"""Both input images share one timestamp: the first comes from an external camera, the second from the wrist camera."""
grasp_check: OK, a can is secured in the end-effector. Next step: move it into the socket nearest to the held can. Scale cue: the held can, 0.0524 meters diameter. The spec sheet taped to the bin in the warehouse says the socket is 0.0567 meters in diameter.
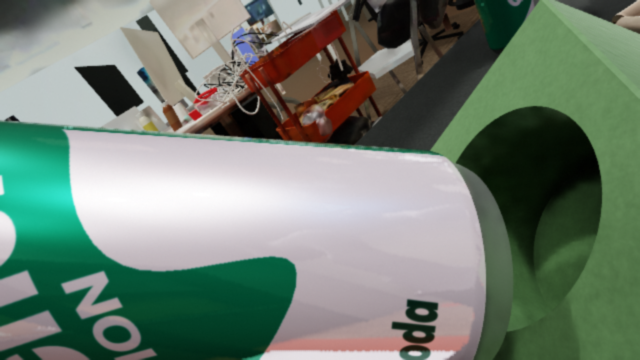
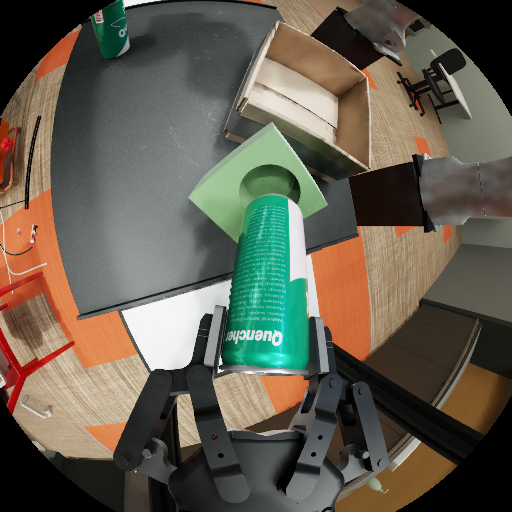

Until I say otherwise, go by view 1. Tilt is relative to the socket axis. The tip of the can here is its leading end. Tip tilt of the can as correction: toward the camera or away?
As correction, the tip should be tilted 2° away from the camera.
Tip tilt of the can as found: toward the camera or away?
As found, the tip is tilted 2° toward the camera.
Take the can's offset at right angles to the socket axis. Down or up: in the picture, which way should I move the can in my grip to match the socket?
up
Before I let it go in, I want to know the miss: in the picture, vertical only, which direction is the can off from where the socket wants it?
Down
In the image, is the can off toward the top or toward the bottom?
Bottom
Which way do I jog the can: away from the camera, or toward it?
away
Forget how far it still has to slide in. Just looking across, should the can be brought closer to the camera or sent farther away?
farther away
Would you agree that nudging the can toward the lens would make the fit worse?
Yes
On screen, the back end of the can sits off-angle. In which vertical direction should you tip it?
Up
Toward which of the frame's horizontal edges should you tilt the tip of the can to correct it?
Toward the bottom edge
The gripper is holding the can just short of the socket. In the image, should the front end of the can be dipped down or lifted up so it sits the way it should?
down
